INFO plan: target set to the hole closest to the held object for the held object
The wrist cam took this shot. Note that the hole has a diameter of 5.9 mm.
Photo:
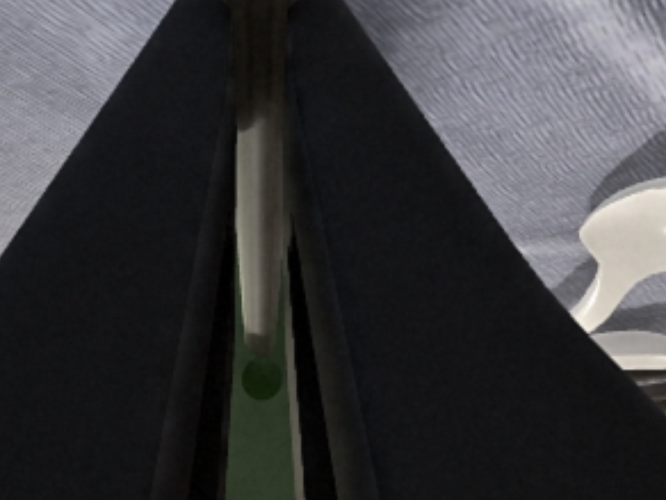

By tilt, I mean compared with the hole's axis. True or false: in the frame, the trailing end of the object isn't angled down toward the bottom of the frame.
False
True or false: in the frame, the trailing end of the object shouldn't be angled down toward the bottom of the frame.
True
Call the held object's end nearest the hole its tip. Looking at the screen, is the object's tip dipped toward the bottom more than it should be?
No
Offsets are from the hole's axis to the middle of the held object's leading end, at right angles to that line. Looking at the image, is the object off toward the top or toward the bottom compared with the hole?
It's off toward the top of the image.
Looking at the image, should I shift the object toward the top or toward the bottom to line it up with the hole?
Shift it toward the bottom of the image.
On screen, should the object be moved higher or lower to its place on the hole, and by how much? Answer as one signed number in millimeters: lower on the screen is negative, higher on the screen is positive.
-4.3 mm
